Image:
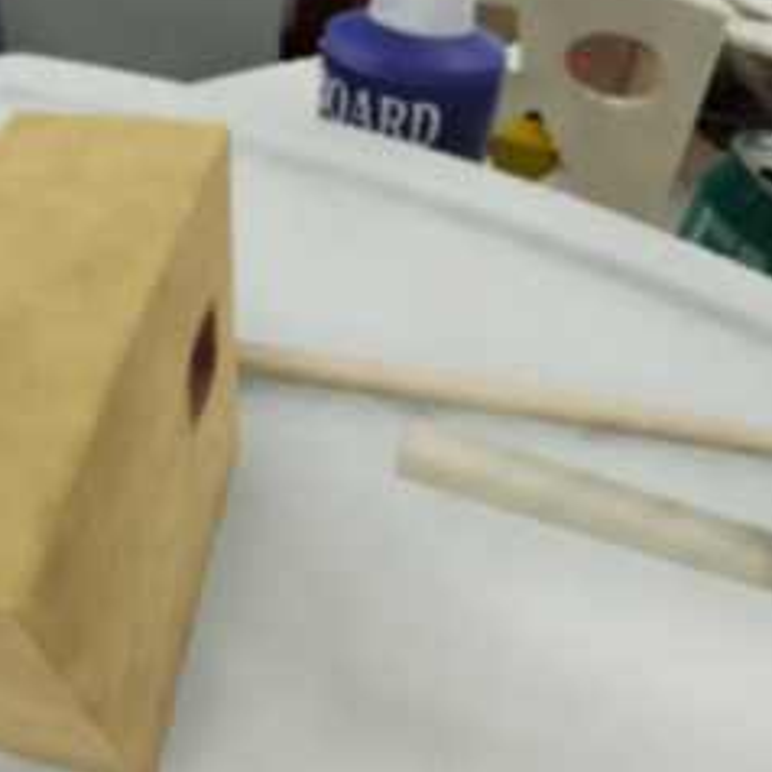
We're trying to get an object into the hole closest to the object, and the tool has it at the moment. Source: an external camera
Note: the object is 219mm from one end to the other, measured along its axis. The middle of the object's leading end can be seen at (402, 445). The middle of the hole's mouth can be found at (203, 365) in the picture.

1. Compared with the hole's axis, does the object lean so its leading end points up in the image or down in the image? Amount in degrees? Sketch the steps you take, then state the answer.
Leading end at (402, 445)
30 mm back along its center line: (653, 525)
If it were straight, that would be at (652, 483)
The difference has a component of 38.9 px down in the image
At about 8.72 px/mm, that's 38.9 / 8.72 = 4.5 mm
Its tail end leans asin(4.5 / 30) = 9° that way, so its leading end points up in the image
Answer: Up, 9°
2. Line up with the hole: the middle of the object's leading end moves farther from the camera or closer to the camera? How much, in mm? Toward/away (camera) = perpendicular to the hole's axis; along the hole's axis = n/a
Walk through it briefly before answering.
Leading end at (402, 445), hole at (203, 365)
Gap along the axis ≈ 22.3 mm
Pushed straight in, it lands at (206, 415)
Its miss has a component of 10.4 px farther from the camera
Scale that way ≈ 1.85 px/mm
Offset = 10.4 / 1.85 = 5.6 mm
Answer: Closer, 5.6 mm
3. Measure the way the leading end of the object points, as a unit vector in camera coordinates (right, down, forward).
[-0.94, -0.30, 0.16]
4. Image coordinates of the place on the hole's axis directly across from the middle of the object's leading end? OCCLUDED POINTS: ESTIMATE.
(413, 397)
